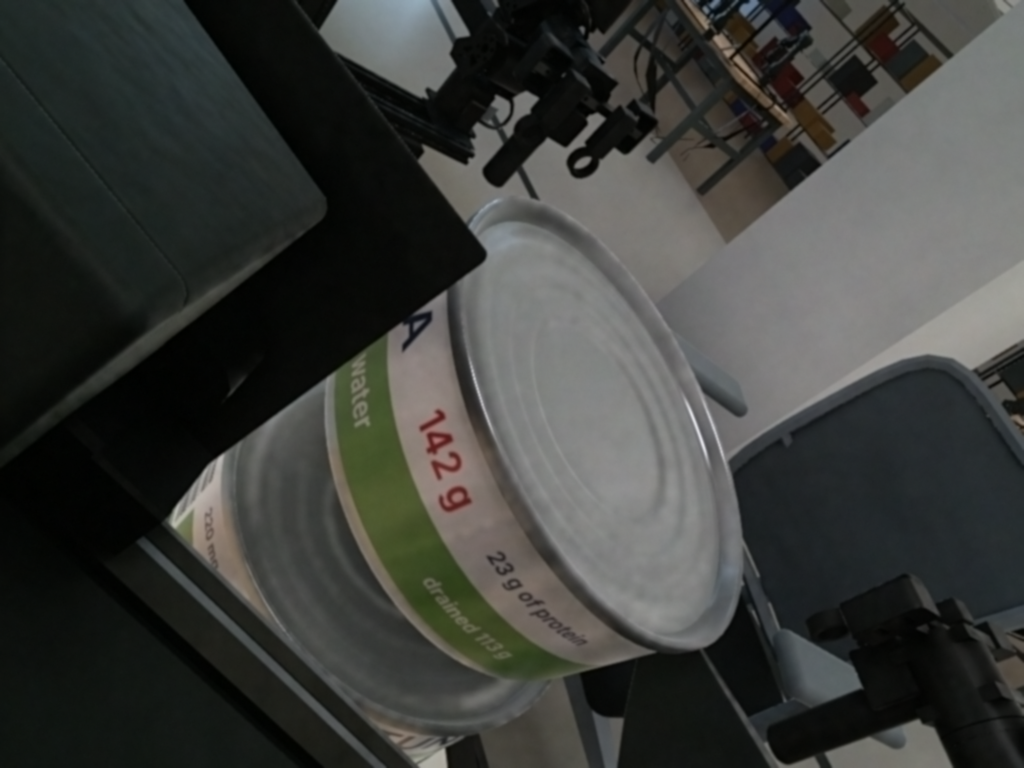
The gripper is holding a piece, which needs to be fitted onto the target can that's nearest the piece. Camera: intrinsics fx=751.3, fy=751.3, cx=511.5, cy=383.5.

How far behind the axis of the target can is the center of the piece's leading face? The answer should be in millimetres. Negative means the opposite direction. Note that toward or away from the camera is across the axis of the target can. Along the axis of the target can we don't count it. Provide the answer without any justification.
4.4
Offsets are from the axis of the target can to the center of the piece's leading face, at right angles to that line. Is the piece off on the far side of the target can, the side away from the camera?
Yes
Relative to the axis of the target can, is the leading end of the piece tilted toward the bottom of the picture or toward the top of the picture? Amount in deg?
11.2° up
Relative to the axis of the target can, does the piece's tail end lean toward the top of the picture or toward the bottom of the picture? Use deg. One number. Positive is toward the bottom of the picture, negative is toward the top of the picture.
11.2
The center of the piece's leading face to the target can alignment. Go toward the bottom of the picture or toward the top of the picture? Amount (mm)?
0.2 mm down
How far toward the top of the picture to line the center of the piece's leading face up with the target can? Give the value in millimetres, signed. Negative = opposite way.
-0.2
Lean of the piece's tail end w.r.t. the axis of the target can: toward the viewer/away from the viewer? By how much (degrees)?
0.1° away
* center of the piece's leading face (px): [481, 471]
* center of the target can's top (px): [424, 518]
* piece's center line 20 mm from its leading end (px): [558, 435]
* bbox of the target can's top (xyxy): [227, 353, 573, 731]
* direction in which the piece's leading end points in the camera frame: [-0.76, 0.40, 0.51]
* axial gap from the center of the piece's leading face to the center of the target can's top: 15.8 mm
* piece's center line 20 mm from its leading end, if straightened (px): [547, 418]
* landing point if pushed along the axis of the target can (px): [435, 508]
